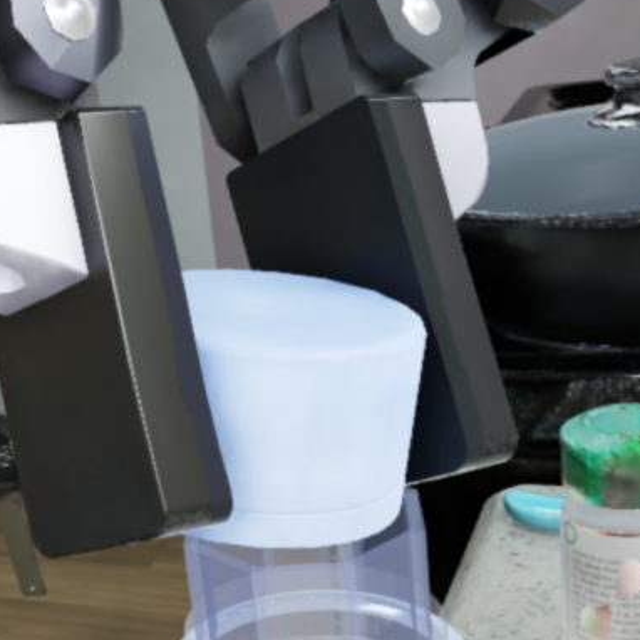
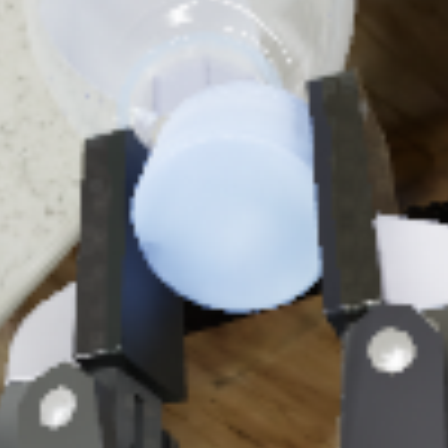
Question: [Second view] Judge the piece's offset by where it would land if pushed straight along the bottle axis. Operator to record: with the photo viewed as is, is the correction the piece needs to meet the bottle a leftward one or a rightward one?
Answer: Leftward

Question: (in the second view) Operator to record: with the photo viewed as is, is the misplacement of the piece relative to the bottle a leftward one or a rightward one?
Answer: Rightward

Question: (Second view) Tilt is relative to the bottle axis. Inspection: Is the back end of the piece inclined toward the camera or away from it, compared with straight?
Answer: The back end is inclined 4° toward the camera.

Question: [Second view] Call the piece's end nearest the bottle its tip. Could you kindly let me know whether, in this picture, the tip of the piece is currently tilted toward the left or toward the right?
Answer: The tip is tilted toward the right.

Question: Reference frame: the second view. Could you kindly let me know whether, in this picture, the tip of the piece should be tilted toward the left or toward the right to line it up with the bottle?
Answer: The tip should be tilted toward the left.
